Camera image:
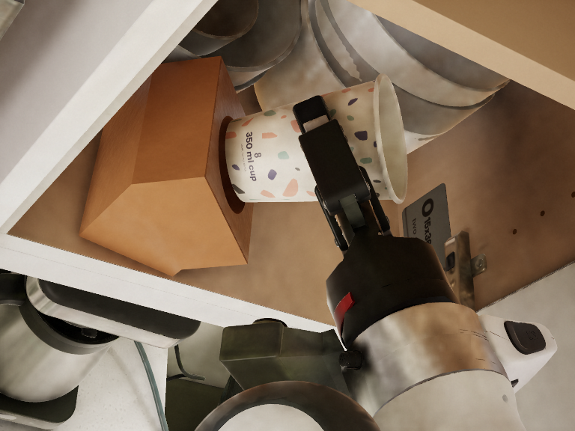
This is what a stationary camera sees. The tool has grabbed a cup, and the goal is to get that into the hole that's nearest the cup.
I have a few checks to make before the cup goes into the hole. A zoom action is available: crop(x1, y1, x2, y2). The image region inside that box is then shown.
crop(110, 20, 390, 300)
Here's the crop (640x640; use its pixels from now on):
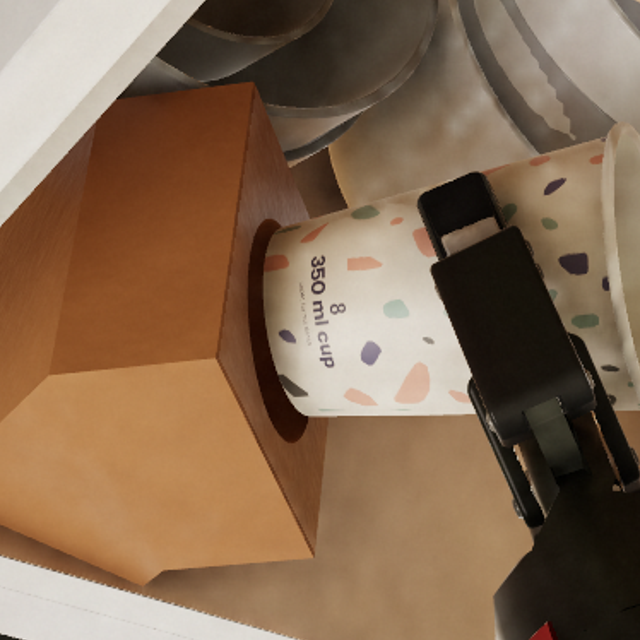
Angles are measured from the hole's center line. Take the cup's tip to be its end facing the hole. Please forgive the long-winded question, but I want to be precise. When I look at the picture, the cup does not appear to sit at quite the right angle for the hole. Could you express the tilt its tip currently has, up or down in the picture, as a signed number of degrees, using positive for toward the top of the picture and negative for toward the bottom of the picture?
-1.9°
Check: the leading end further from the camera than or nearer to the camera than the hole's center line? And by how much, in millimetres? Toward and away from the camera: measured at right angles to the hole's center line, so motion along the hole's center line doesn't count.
further, 3 mm
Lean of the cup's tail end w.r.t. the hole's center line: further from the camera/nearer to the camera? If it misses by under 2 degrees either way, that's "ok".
nearer
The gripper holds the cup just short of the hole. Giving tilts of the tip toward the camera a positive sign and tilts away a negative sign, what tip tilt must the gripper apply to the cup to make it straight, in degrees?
+3.5°
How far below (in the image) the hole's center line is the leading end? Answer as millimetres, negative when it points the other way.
-2
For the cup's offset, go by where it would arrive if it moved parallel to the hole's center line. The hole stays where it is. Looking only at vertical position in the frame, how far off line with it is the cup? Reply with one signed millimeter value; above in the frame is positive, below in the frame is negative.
+2 mm
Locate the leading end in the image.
(297, 321)
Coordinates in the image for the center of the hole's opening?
(282, 331)
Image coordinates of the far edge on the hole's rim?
(311, 327)
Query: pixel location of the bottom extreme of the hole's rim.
(294, 444)
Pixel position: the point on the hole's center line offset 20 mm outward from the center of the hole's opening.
(344, 324)
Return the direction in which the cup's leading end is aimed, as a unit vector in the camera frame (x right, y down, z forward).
[-0.95, 0.12, 0.29]
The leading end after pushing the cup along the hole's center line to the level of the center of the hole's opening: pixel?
(283, 323)
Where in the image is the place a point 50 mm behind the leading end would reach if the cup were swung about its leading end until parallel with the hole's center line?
(454, 305)
